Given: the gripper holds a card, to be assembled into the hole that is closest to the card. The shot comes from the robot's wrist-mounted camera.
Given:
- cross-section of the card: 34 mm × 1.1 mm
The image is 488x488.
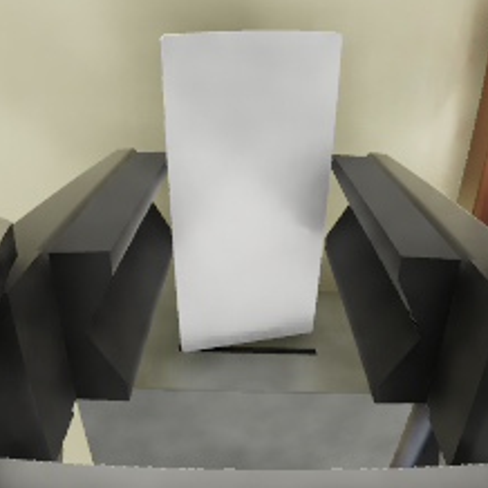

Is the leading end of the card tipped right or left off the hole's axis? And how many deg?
Right, 1.5°

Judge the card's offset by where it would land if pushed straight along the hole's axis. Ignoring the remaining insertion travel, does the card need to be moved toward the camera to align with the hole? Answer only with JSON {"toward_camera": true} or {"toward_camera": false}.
{"toward_camera": true}

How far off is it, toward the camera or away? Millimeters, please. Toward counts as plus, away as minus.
-1.5 mm

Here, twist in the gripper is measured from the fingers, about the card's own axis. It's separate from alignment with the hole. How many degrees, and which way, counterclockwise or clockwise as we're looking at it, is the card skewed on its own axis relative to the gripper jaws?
14.5 degrees counterclockwise

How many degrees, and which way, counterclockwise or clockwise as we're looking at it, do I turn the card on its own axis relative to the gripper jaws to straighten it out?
14.5 degrees clockwise

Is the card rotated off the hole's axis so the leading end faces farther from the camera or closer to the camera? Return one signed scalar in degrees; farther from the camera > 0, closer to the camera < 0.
2.3

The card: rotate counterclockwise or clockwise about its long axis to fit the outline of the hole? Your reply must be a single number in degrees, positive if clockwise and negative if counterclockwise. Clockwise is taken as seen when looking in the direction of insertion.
13.9
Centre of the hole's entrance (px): (247, 350)
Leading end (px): (248, 340)
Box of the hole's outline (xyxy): [177, 345, 317, 355]
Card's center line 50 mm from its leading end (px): (252, 151)
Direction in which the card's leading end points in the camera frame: [-0.01, 0.75, 0.66]
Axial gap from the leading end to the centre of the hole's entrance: 1.9 mm
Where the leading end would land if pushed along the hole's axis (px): (248, 346)
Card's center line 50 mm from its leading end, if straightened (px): (259, 148)
